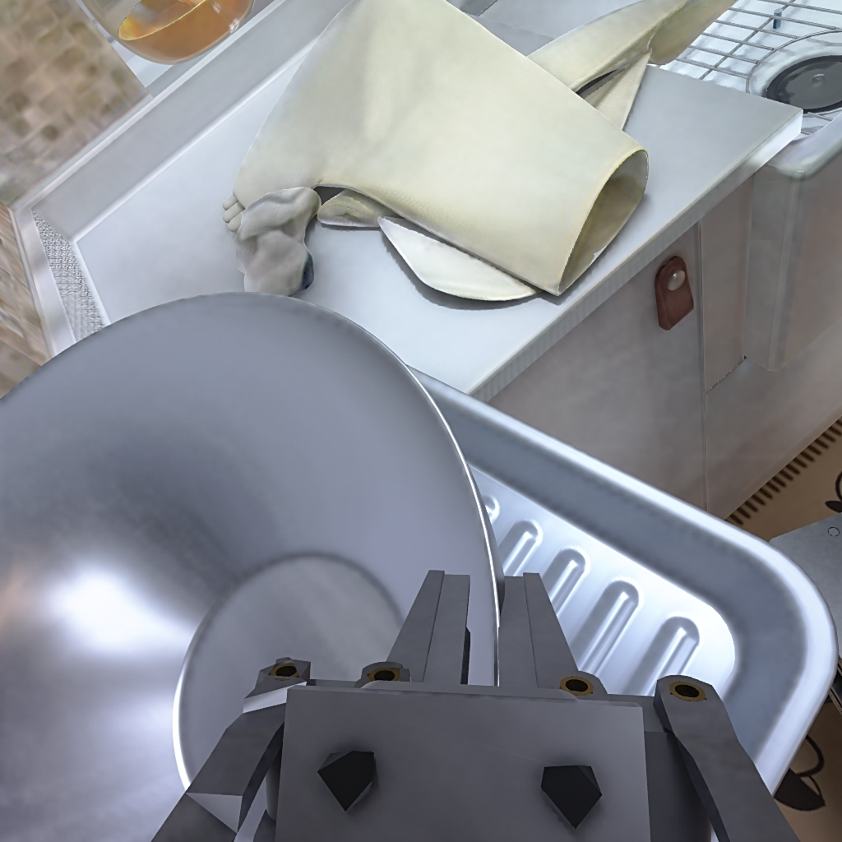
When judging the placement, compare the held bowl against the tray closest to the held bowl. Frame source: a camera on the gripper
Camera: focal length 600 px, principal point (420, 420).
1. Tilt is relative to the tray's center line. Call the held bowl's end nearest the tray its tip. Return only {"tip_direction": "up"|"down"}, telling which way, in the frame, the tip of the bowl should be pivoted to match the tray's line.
{"tip_direction": "down"}
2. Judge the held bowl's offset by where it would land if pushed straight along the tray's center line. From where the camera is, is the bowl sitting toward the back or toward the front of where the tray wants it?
back
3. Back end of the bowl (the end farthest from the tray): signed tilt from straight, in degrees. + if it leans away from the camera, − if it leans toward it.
-2°
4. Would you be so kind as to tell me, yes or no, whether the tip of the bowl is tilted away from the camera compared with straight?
Yes
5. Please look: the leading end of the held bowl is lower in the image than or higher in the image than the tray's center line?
lower
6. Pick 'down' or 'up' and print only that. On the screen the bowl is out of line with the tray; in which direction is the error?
down
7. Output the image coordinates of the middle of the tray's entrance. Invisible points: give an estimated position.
(352, 644)
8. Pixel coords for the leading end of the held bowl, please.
(290, 685)
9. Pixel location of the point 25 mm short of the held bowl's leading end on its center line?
(260, 681)
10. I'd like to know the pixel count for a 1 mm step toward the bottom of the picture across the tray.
2.1
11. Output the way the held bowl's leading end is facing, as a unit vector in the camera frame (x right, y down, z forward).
[0.37, 0.44, 0.82]
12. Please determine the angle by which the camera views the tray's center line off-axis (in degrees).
31°
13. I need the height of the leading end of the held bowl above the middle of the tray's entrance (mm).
10 mm
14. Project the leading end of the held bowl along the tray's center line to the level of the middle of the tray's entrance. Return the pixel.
(301, 688)
